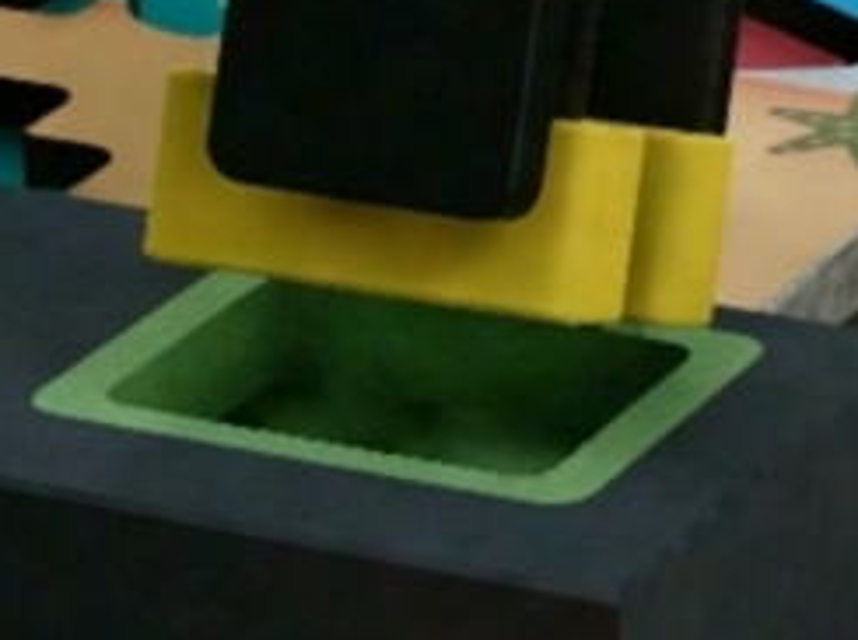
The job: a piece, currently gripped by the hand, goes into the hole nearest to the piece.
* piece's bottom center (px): (428, 294)
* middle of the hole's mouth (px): (400, 373)
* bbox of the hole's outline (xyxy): [92, 273, 703, 481]
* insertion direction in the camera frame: [0.01, 0.95, 0.32]
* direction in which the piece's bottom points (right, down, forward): [-0.13, 0.99, -0.04]
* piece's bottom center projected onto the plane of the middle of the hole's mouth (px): (432, 376)
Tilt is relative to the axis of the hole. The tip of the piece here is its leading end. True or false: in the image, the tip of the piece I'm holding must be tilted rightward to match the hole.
True
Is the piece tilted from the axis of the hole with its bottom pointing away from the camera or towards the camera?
towards
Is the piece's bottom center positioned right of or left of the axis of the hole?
right
